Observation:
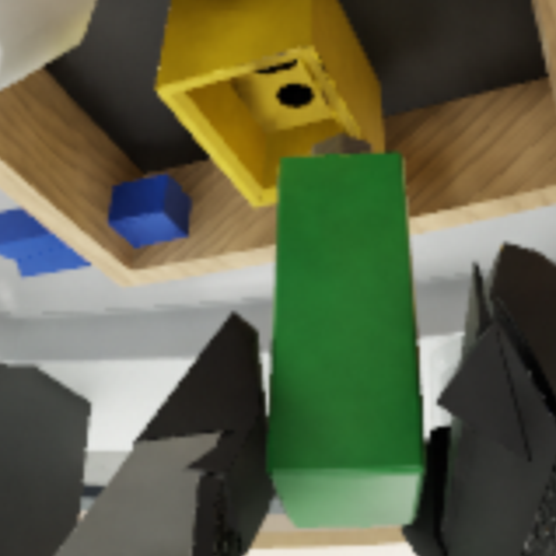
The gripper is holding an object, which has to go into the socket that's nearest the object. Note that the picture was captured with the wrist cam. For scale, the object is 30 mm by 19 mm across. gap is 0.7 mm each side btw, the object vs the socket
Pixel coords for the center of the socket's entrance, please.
(278,138)
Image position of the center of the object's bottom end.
(343,173)
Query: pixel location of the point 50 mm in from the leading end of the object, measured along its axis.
(349,461)
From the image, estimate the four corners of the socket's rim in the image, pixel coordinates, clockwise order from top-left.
(173,95), (302,59), (371,175), (259,200)
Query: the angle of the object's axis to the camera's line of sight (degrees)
51°
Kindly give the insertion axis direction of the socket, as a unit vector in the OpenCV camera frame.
[0.00, -0.77, 0.64]
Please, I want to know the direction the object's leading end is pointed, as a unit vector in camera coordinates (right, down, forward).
[0.01, -0.72, 0.69]
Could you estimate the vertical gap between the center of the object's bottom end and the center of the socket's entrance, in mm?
5 mm
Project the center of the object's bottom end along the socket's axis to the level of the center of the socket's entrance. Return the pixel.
(342,149)
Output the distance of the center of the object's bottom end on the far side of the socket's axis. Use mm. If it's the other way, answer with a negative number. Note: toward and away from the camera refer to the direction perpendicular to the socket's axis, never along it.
3
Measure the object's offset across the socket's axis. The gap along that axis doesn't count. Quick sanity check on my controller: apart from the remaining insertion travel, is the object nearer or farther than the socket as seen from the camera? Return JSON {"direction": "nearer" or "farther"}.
{"direction": "farther"}
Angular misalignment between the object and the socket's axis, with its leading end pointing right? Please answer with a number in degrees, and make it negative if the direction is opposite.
1
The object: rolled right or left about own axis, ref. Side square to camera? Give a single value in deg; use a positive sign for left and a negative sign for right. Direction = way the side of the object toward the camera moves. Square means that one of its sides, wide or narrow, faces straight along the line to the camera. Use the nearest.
2
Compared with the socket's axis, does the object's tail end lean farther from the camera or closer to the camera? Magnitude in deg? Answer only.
closer, 4°
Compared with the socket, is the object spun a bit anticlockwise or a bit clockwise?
clockwise
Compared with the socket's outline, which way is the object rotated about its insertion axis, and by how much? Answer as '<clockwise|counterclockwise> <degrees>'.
clockwise 17
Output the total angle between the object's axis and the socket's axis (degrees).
4°
